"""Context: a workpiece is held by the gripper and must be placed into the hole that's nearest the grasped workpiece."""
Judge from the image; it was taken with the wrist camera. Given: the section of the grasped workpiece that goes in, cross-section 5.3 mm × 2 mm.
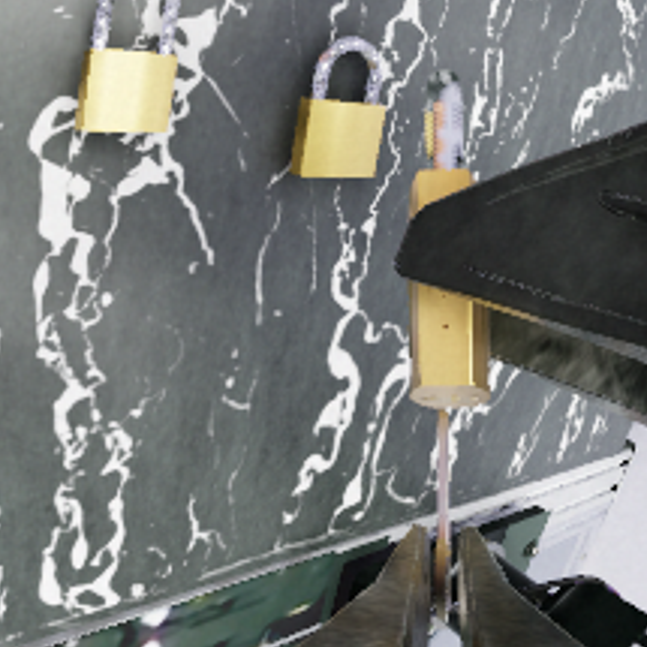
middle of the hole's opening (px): (450, 400)
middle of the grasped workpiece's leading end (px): (443, 410)
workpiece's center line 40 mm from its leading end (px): (443, 611)
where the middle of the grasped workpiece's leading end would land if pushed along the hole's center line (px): (443, 400)
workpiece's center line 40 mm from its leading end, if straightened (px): (446, 609)
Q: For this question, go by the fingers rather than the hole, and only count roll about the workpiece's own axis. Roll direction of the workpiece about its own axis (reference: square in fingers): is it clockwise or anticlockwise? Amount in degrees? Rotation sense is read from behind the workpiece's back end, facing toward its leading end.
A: Can't tell exactly from this view: somewhere between 4 degrees clockwise and 49 degrees anticlockwise. I'd look again from closer, or from another side.
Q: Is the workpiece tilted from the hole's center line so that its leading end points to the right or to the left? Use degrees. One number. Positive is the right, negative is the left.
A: 1
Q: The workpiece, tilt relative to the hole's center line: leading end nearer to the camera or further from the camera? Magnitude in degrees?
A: further, 4 degrees
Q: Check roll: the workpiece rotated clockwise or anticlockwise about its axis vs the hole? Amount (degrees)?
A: Can't tell exactly from this view: somewhere between 40 degrees clockwise and 13 degrees anticlockwise. I'd look again from closer, or from another side.
